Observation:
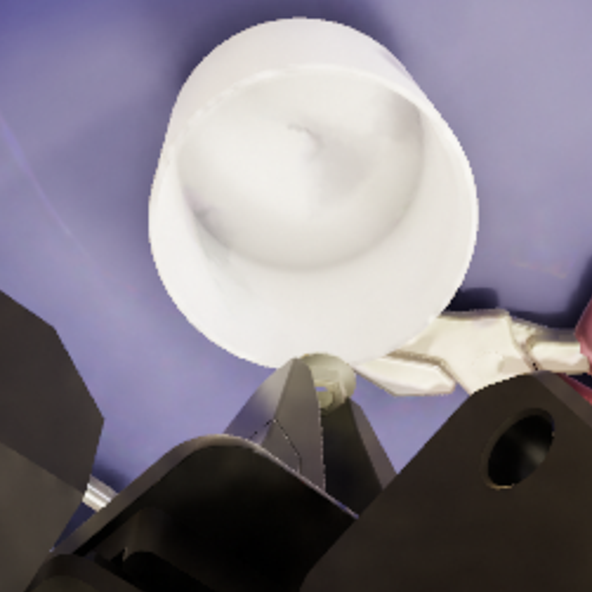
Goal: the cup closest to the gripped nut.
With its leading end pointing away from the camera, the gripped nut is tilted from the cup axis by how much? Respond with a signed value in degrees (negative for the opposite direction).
-4

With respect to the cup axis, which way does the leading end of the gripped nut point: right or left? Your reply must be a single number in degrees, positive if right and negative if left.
+5

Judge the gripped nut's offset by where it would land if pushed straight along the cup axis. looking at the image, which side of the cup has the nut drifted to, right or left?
left

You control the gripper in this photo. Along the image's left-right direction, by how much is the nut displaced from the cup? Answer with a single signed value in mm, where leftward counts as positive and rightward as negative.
+4 mm

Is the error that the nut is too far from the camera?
Yes

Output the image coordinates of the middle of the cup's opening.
(315, 231)

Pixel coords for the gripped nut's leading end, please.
(319, 380)

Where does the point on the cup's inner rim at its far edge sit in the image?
(334, 365)

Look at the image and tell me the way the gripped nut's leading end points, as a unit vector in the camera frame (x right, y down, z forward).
[0.01, -0.62, 0.78]

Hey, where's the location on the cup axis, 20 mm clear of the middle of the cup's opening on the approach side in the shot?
(322, 276)

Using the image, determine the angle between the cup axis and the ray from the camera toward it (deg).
25°

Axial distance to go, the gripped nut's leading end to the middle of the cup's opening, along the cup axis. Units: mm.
26 mm
